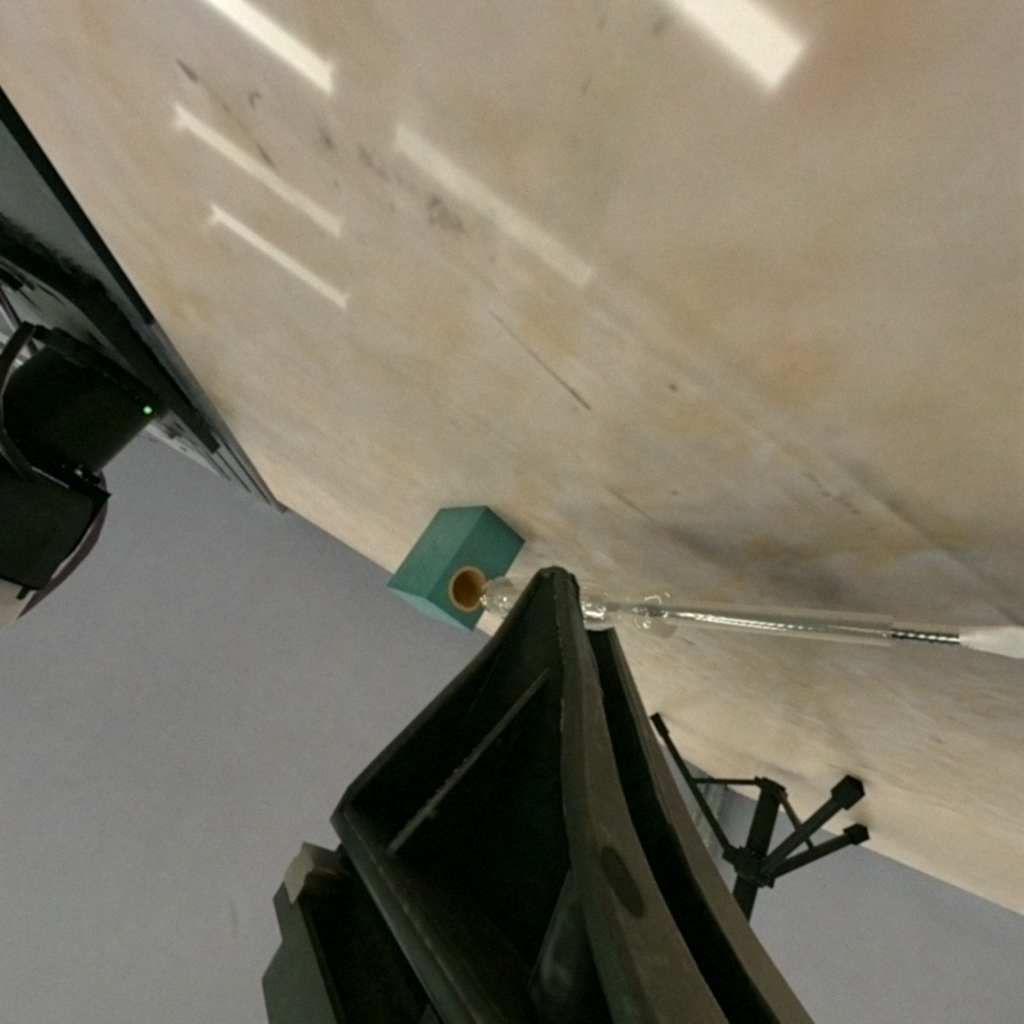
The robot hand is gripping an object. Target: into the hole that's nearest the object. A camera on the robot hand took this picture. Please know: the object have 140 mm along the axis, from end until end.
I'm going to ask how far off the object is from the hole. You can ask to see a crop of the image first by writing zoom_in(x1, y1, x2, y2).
zoom_in(370, 510, 500, 640)
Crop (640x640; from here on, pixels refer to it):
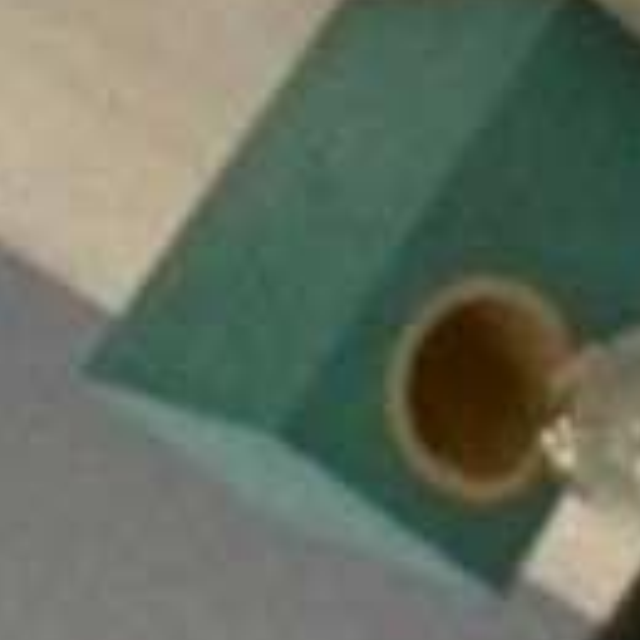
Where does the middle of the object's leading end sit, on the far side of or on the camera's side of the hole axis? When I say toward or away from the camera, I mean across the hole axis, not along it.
Camera's side
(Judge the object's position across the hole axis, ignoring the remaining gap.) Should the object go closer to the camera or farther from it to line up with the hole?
Farther
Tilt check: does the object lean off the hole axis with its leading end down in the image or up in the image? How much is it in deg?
5 degrees down
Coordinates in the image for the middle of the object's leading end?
(602, 422)
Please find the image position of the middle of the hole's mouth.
(484, 390)
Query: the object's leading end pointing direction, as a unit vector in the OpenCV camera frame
[-0.61, 0.10, 0.79]
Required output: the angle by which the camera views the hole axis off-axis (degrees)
31
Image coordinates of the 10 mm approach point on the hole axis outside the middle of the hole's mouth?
(543, 403)
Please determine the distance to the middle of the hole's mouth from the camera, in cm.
20.1 cm
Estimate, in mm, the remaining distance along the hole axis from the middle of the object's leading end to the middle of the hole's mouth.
28.9 mm
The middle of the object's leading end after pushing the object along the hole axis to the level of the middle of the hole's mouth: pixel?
(421, 380)
